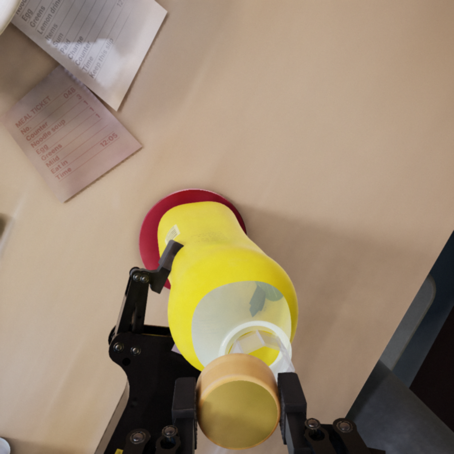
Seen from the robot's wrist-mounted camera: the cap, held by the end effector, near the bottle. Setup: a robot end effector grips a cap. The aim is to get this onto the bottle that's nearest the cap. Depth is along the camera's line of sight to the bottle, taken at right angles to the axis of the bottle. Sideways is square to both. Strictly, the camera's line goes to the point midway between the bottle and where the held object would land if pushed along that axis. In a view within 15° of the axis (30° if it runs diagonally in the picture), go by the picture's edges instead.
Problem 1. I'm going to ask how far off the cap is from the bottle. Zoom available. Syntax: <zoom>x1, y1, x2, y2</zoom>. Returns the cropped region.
<zoom>140, 264, 330, 454</zoom>
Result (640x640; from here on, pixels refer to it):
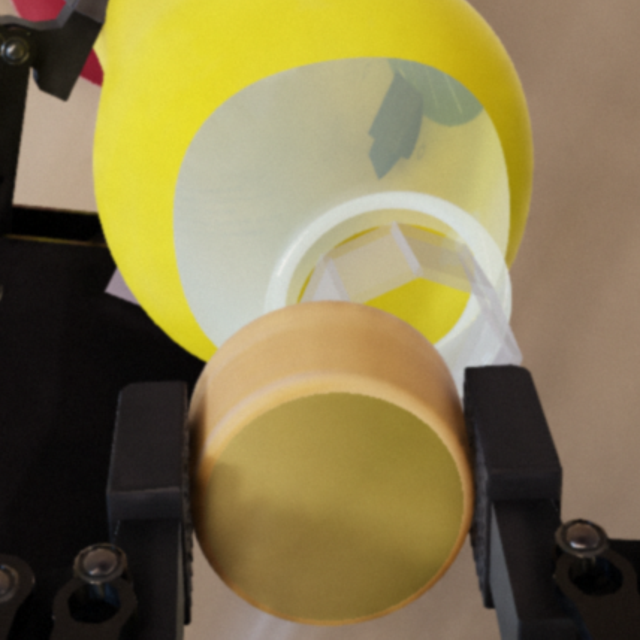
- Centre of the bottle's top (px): [417, 367]
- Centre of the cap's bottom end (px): [324, 421]
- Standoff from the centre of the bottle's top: 0.0038 m
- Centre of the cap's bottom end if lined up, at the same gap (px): [425, 383]
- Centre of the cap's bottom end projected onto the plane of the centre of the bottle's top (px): [318, 404]
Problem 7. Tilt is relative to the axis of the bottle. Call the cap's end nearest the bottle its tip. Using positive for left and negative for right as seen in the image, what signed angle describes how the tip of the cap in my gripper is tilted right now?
-8°
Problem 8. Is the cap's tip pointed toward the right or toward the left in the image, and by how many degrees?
Toward the right, 8°
